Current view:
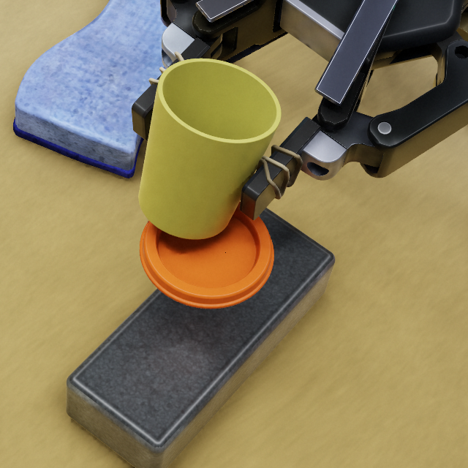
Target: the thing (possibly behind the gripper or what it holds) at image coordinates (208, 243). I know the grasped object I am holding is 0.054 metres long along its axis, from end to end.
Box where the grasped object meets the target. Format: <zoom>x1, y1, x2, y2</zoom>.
<zoom>80, 60, 350, 330</zoom>
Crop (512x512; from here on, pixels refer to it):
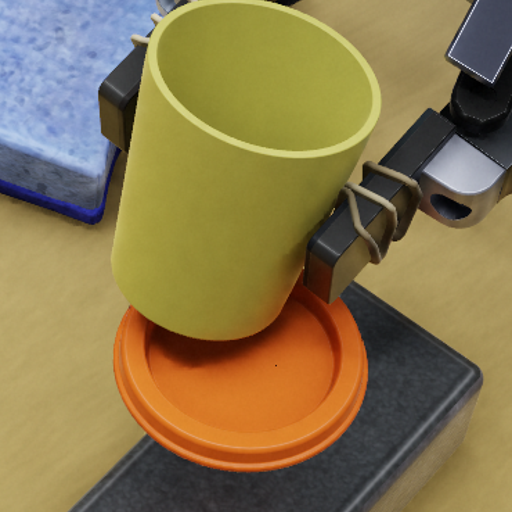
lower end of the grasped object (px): (198, 276)
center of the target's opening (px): (243, 347)
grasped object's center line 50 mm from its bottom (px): (260, 89)
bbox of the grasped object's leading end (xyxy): [110, 214, 284, 342]
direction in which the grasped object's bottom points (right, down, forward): [-0.26, 0.68, 0.68]
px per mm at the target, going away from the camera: 4.1
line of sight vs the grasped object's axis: 47.4°
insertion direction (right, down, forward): [-0.11, 0.57, 0.82]
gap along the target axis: 8 mm
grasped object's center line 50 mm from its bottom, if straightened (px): (220, 117)
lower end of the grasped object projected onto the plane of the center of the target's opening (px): (195, 299)
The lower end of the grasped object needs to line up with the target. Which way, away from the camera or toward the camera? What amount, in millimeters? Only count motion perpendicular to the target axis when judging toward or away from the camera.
toward, 10 mm
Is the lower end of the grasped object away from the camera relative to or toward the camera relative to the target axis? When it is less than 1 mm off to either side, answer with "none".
away
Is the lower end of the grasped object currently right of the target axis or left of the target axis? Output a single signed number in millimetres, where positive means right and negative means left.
-11
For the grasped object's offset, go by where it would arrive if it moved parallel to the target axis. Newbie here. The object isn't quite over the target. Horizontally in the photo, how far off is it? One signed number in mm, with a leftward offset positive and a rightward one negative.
+11 mm
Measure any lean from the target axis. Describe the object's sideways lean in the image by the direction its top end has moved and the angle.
Right, 7.5°
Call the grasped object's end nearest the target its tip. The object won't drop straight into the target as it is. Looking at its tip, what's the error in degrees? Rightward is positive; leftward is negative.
-7.5°
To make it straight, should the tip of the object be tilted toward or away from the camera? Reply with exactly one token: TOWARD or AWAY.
AWAY
